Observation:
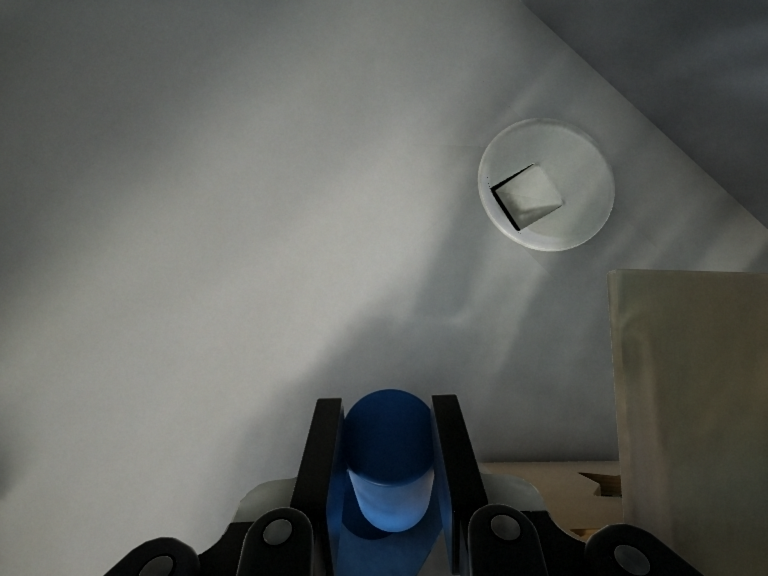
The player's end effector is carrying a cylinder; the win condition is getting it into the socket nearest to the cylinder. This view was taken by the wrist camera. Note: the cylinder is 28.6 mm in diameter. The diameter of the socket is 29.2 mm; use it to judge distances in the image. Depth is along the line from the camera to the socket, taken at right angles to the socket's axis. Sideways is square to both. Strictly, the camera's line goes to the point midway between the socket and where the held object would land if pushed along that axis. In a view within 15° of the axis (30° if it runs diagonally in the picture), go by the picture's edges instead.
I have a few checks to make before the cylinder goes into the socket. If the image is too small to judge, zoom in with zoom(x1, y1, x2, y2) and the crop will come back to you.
zoom(280, 396, 460, 576)
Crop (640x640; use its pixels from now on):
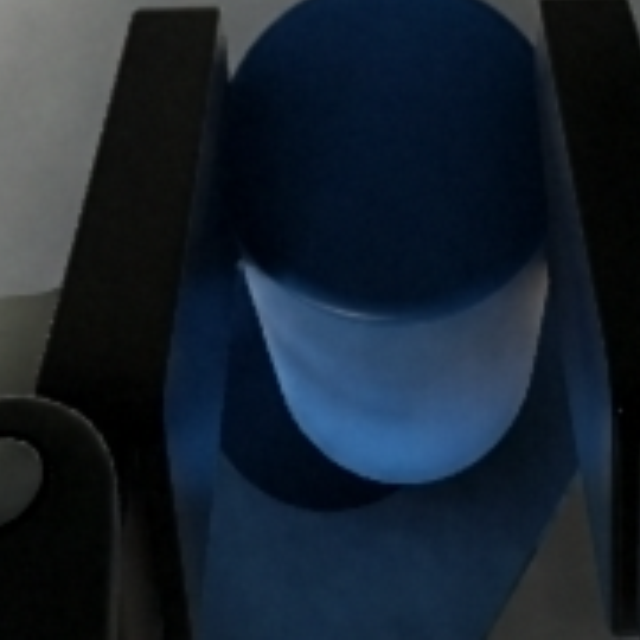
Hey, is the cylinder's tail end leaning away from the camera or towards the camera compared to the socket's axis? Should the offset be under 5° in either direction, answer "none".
none
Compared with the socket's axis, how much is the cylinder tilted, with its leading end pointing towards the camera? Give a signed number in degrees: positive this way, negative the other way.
-4
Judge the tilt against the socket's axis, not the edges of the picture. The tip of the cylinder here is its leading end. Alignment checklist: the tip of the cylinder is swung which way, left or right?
right
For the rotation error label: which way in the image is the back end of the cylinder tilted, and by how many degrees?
Left, 7°
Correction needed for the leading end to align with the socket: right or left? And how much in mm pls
Left, 6.9 mm
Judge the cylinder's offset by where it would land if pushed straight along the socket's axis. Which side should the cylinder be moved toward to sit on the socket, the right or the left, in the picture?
left
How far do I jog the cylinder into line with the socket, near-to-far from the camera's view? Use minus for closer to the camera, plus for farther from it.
-4.1 mm
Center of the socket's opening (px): x=329, y=359
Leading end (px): x=404, y=337
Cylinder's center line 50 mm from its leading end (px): x=393, y=166
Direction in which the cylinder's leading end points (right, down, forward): [0.04, 0.67, 0.74]
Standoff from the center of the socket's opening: 4.2 mm
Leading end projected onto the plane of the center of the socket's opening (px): x=399, y=348
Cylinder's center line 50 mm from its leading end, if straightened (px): x=478, y=159
